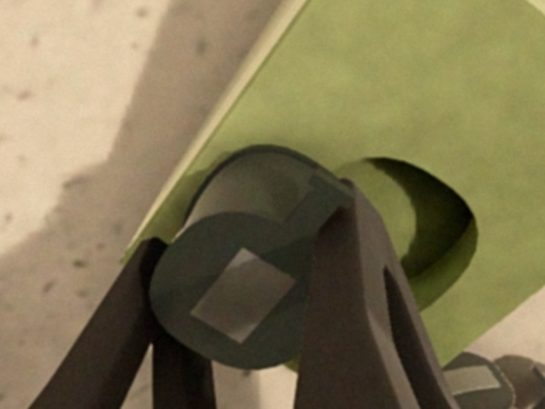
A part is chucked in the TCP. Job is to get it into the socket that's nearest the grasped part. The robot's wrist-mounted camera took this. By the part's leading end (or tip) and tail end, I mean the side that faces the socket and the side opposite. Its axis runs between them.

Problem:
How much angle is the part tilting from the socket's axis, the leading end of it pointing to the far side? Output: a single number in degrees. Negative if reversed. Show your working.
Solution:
Leading end at (268, 224)
20 mm back along its center line: (242, 296)
If it were straight, that would be at (243, 294)
The difference has a component of 2.6 px to the far side
At about 4.68 px/mm, that's 2.6 / 4.68 = 0.6 mm
Its tail end leans asin(0.6 / 20) = 2° that way, so its leading end points to the near side
So: -2
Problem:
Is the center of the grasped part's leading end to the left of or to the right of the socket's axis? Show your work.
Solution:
Leading end at (268, 224), socket at (373, 247)
Gap along the axis ≈ 0.4 mm
Pushed straight in, it lands at (269, 222)
Its miss has a component of 107.2 px left
Scale that way ≈ 5.55 px/mm
Offset = 107.2 / 5.55 = 19.3 mm
So: Left
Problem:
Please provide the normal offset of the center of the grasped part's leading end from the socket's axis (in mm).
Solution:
19.3 mm
